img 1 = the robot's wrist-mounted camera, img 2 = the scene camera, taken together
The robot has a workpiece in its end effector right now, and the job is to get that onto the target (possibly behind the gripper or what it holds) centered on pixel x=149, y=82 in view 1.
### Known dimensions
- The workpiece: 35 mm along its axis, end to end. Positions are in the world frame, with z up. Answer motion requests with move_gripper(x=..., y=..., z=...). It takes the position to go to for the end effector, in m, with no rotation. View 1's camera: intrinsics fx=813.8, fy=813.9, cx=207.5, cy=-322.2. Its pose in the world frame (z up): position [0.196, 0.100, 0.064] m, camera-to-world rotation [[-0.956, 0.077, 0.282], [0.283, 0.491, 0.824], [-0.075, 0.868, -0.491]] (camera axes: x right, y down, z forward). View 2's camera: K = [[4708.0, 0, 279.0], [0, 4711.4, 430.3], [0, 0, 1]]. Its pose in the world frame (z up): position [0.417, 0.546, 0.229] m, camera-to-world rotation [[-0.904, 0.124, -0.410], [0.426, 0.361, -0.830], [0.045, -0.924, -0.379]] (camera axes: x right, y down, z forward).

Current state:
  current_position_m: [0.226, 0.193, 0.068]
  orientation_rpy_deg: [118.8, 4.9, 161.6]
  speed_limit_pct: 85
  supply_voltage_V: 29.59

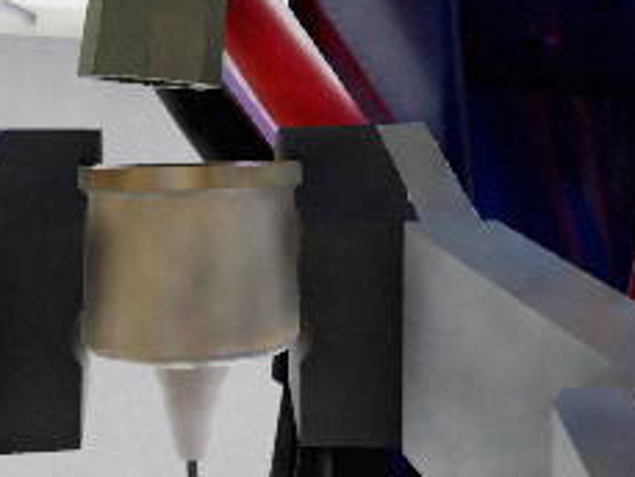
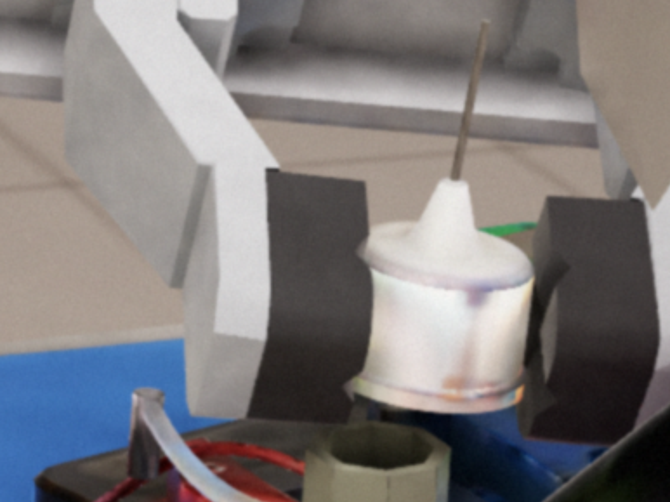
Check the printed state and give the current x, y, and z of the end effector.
[0.226, 0.193, 0.068]
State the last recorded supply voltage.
29.59 V
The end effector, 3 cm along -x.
move_gripper(x=0.196, y=0.193, z=0.068)
